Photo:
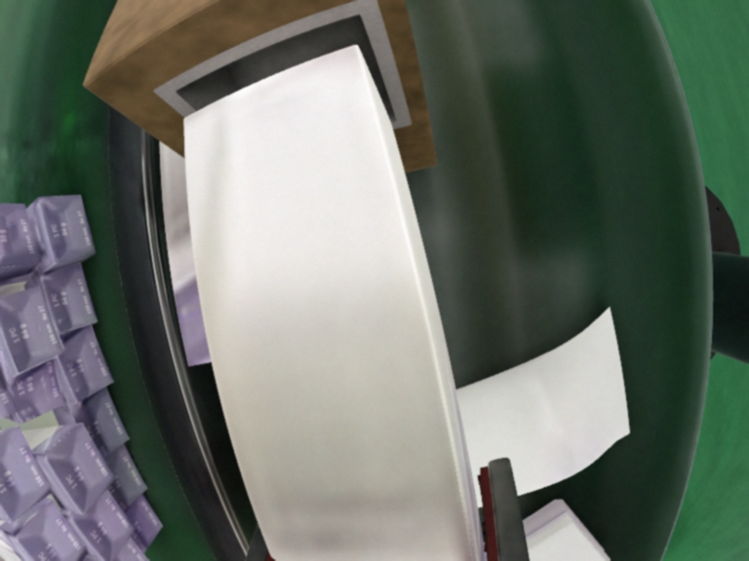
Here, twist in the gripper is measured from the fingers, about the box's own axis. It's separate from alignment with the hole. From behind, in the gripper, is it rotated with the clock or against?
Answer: with
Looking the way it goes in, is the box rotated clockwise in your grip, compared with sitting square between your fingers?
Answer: Yes
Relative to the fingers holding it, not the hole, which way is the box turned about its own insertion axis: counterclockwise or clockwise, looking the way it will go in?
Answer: Clockwise
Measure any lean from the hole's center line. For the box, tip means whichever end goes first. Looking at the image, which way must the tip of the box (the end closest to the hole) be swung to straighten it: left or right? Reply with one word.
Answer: right
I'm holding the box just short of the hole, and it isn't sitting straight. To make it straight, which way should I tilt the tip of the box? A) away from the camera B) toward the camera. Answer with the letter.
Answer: A
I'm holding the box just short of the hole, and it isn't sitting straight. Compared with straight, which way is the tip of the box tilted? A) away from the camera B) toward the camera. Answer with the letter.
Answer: B
